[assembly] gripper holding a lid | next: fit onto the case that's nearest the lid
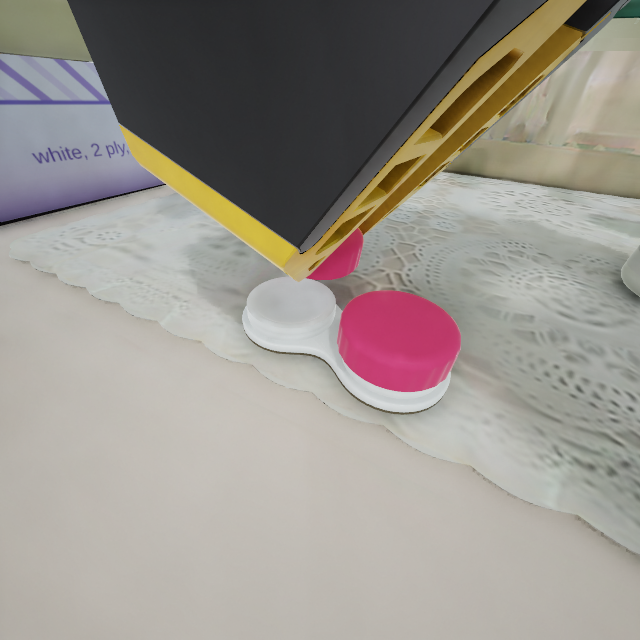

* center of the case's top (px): [291, 298]
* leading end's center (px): [314, 253]
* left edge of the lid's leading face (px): [267, 248]
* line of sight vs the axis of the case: 55°
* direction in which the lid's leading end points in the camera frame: [-0.14, 0.71, 0.69]
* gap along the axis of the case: 9 mm
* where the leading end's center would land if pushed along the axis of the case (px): [313, 277]
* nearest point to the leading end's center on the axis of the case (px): [291, 272]
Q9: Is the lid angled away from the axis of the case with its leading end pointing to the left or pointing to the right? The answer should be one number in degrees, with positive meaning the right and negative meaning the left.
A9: -5
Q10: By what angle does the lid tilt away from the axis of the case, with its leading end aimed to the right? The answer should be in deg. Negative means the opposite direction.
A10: -5
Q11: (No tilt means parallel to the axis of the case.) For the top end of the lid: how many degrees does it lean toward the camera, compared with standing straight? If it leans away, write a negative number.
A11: +5°
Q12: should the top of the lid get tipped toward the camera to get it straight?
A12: no
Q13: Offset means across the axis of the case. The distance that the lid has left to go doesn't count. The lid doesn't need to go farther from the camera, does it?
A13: No, it doesn't.
